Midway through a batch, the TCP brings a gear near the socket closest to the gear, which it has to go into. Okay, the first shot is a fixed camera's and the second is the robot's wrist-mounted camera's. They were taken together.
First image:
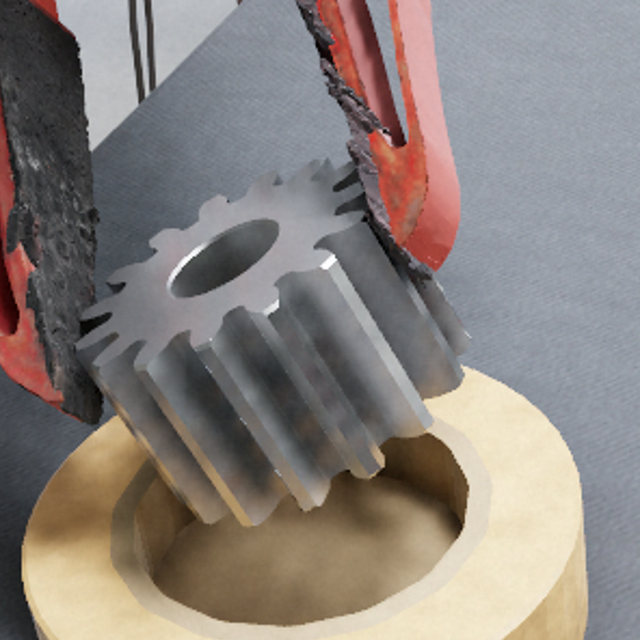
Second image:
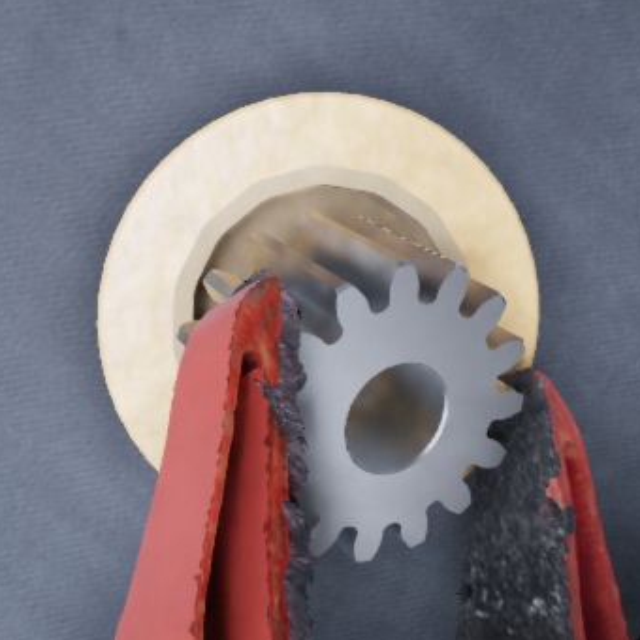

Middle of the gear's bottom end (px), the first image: (323, 414)
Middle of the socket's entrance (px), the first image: (301, 508)
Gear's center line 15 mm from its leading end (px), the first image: (265, 323)
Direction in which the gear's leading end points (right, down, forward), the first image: [0.45, 0.76, 0.47]
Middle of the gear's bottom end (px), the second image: (306, 349)
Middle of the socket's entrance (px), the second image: (327, 321)
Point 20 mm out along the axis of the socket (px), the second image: (354, 341)
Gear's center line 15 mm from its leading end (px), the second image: (357, 388)
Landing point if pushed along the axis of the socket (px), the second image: (294, 337)
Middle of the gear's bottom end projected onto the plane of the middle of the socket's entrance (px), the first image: (335, 484)
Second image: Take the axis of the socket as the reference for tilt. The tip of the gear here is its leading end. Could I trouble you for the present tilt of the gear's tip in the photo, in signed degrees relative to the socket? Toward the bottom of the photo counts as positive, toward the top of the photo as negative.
-13°
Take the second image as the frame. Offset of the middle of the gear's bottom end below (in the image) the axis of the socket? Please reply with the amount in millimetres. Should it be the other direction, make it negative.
2.4
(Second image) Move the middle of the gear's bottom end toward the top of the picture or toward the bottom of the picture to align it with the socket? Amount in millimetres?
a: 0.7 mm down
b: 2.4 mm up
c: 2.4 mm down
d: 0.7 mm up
b
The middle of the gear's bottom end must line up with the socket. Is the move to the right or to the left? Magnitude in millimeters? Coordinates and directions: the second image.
5.5 mm right
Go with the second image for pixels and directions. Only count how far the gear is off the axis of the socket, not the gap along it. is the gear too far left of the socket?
yes
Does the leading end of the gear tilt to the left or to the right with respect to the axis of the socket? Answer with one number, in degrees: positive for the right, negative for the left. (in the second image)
-18
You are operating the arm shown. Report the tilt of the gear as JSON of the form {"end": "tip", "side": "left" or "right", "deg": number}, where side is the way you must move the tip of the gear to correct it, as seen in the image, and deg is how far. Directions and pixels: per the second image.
{"end": "tip", "side": "right", "deg": 18}
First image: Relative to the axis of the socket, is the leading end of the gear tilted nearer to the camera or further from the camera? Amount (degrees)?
9 degrees nearer
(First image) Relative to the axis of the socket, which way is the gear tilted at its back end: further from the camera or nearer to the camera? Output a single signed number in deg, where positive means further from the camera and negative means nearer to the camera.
9
